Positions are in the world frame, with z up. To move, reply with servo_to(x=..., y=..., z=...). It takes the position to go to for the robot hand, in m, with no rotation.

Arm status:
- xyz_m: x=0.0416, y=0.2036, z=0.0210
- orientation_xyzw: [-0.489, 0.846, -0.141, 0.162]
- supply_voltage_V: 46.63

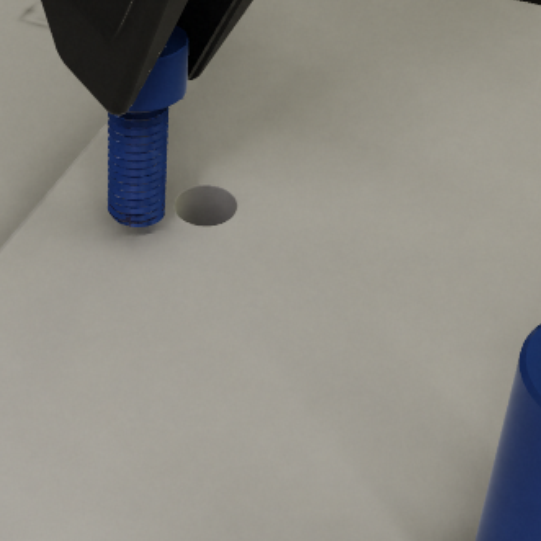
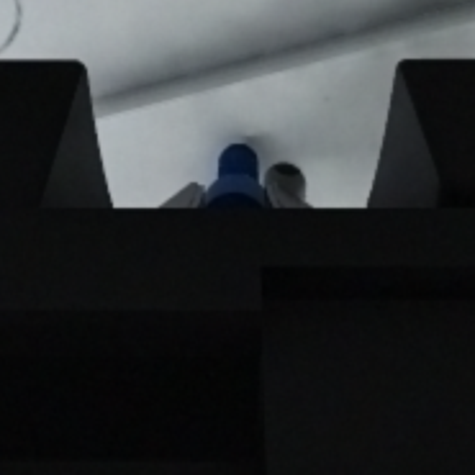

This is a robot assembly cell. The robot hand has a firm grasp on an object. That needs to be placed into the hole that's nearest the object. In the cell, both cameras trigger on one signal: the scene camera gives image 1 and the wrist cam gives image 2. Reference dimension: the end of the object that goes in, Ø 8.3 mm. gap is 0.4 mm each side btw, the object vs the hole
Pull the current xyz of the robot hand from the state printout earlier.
x=0.0416, y=0.2036, z=0.0210
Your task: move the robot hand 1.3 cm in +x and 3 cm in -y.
servo_to(x=0.0546, y=0.1736, z=0.0210)
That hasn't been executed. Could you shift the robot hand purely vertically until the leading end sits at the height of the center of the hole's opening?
servo_to(x=0.0416, y=0.2036, z=0.0189)
